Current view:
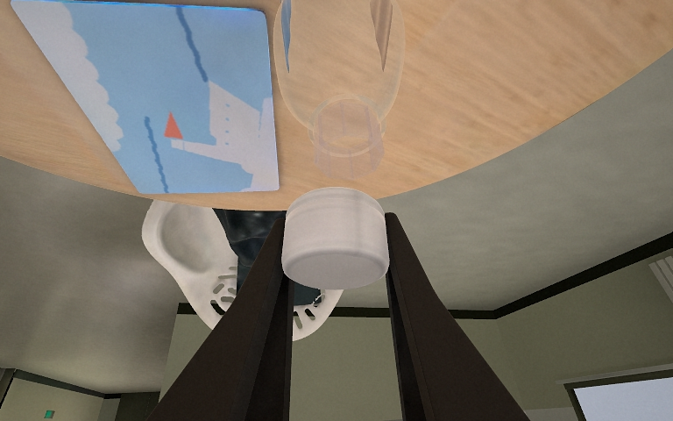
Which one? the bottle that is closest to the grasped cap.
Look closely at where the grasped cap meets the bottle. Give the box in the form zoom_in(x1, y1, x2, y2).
zoom_in(170, 10, 440, 280)
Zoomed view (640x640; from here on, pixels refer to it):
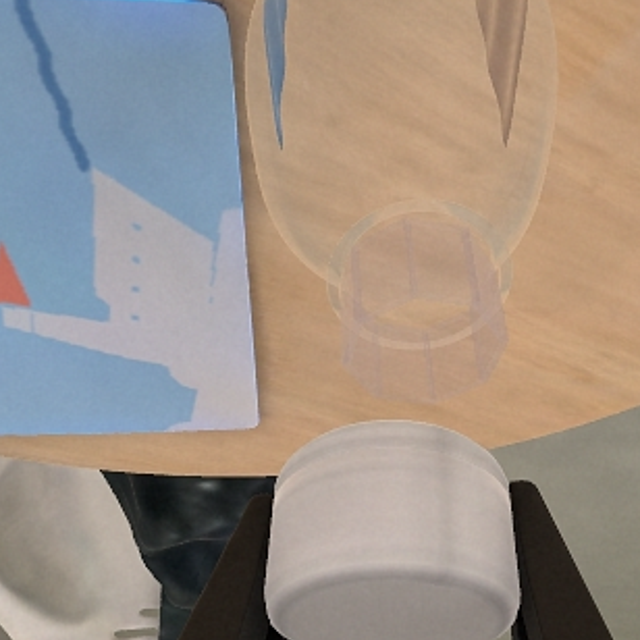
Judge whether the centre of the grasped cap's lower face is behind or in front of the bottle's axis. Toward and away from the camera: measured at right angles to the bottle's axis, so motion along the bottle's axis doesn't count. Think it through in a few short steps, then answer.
Leading end at (391, 481), bottle at (424, 353)
Gap along the axis ≈ 25.2 mm
Pushed straight on, it lands at (382, 348)
Its miss has a component of 8.7 px toward the viewer
Scale that way ≈ 4.24 px/mm
Offset = 8.7 / 4.24 = 2.1 mm
Final answer: In front
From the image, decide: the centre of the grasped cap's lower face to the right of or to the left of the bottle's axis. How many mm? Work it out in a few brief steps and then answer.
Leading end at (391, 481), bottle at (424, 353)
Gap along the axis ≈ 25.2 mm
Pushed straight on, it lands at (382, 348)
Its miss has a component of 41.4 px to the left
Scale that way ≈ 6.23 px/mm
Offset = 41.4 / 6.23 = 6.6 mm
Final answer: Left, 6.6 mm
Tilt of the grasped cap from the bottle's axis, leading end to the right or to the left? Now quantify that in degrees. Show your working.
Leading end at (391, 481)
20 mm back along its center line: (392, 613)
If it were straight, that would be at (401, 612)
The difference has a component of 8.9 px to the left
At about 7.85 px/mm, that's 8.9 / 7.85 = 1.1 mm
Its back end leans asin(1.1 / 20) = 3° that way, so its leading end points to the right
Final answer: Right, 3°
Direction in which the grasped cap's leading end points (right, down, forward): [0.00, -0.84, 0.55]
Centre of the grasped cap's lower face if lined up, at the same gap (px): (439, 484)
